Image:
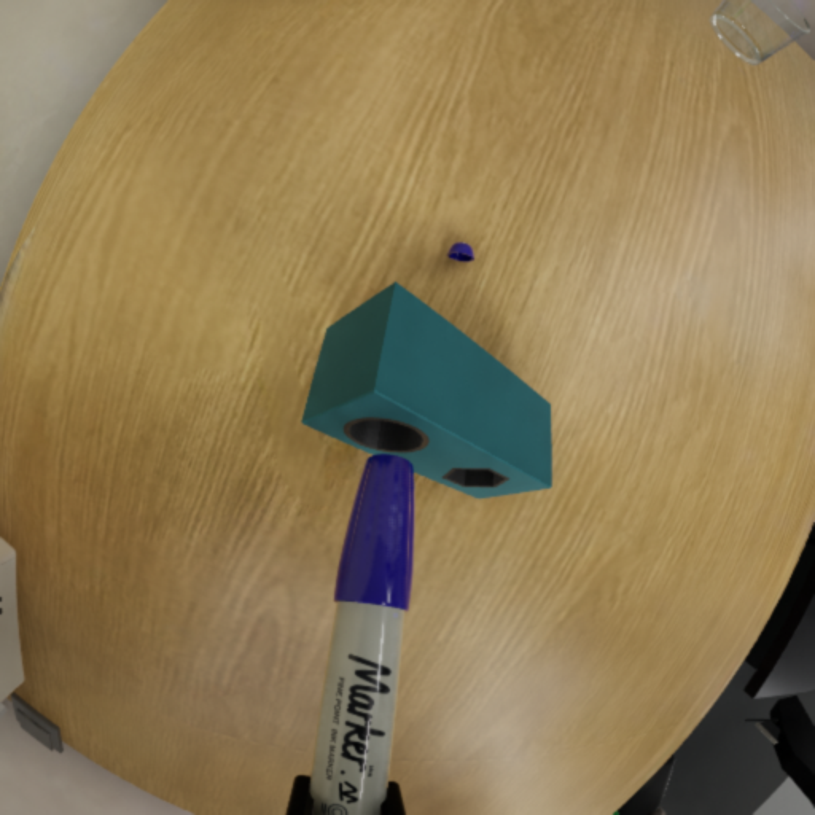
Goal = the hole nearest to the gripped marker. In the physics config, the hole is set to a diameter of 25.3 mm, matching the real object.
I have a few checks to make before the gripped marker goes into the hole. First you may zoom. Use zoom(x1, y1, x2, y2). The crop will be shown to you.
zoom(160, 350, 570, 760)
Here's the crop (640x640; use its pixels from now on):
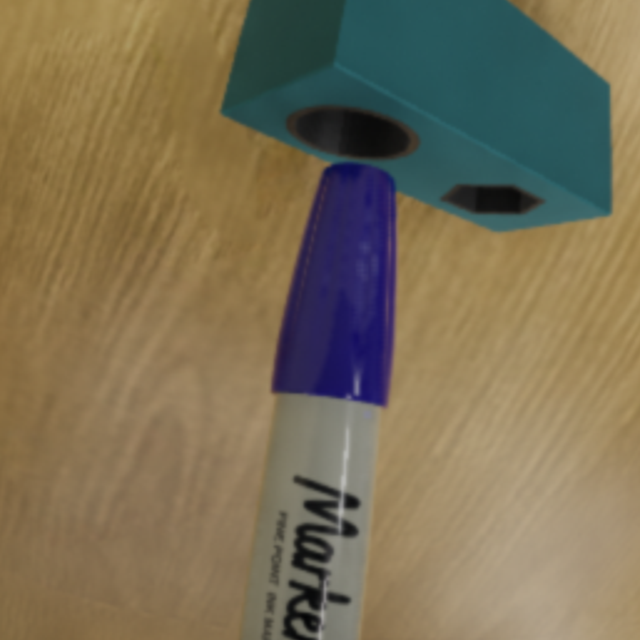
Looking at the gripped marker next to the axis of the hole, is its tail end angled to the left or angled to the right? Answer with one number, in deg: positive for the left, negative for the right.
-1
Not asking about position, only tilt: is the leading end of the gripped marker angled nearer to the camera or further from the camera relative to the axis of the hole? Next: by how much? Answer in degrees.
7 degrees further
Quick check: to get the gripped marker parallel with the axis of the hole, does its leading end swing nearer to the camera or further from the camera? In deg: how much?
7 degrees nearer
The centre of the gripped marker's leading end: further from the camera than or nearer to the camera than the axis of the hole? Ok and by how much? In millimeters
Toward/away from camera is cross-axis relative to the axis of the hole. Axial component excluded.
5.8 mm nearer
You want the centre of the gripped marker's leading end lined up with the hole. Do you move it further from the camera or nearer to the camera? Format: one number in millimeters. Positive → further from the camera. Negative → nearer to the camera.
5.8
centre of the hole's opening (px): [352, 135]
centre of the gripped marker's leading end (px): [357, 179]
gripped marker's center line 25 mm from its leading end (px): [342, 299]
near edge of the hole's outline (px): [355, 111]
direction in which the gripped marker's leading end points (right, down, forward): [0.10, -0.83, 0.55]
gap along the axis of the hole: 11.6 mm
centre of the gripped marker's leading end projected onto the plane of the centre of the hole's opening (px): [365, 127]
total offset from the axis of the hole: 6.3 mm
